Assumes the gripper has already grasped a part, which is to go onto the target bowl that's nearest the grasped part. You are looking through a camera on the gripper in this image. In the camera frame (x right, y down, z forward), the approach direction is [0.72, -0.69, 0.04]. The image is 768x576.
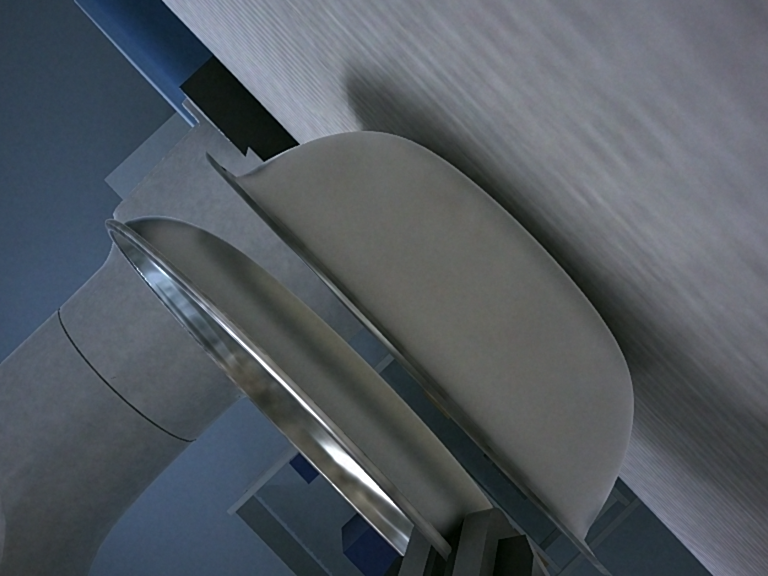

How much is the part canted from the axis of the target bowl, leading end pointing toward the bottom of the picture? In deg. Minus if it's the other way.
-1

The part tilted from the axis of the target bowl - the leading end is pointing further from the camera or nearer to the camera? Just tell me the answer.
further

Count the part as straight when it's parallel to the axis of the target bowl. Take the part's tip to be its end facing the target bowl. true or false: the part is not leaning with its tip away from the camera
false
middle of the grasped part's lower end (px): (354, 398)
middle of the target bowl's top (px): (398, 359)
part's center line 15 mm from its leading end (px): (310, 442)
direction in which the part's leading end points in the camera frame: [0.70, -0.67, 0.24]
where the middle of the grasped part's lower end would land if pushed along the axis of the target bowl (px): (396, 358)
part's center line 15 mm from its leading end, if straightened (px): (310, 441)
